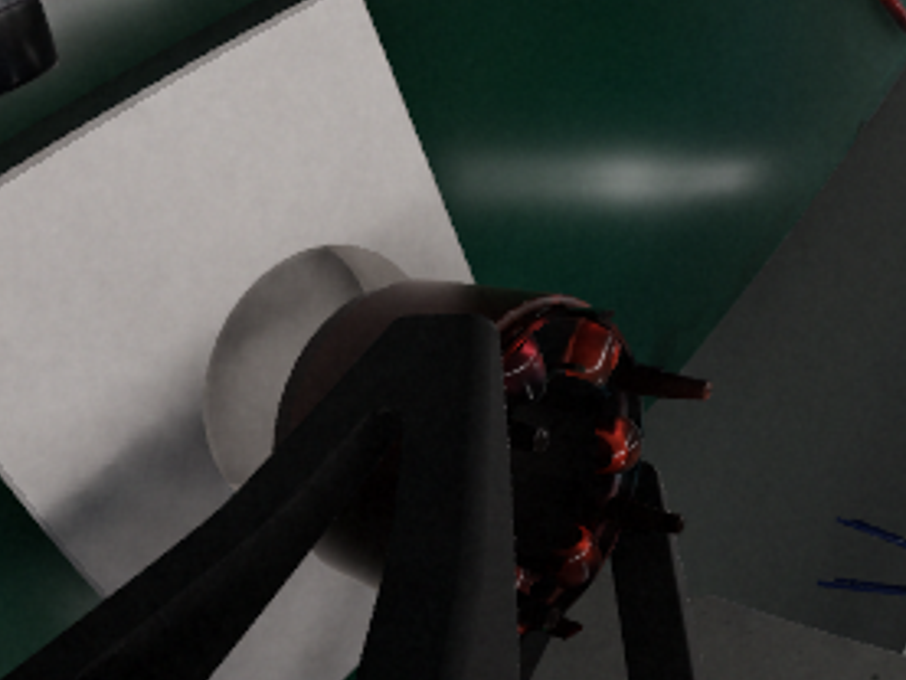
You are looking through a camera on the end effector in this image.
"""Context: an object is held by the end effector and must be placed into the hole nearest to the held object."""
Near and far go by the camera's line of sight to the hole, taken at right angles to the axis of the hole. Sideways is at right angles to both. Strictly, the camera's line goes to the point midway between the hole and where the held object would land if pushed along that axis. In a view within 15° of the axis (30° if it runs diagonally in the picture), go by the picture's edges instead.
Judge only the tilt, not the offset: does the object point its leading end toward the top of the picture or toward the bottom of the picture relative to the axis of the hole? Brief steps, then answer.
Leading end at [389, 428]
30 mm back along its center line: [543, 471]
If it were straight, that would be at [534, 484]
The difference has a component of 15.4 px toward the top of the picture
At about 7.26 px/mm, that's 15.4 / 7.26 = 2.1 mm
Its tail end leans asin(2.1 / 30) = 4° that way, so its leading end points toward the bottom of the picture
=> Down
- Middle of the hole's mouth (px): [330, 386]
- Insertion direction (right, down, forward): [-0.68, -0.05, 0.73]
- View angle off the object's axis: 47°
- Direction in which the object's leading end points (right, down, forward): [-0.73, 0.00, 0.68]
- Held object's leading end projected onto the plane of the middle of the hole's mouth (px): [325, 401]
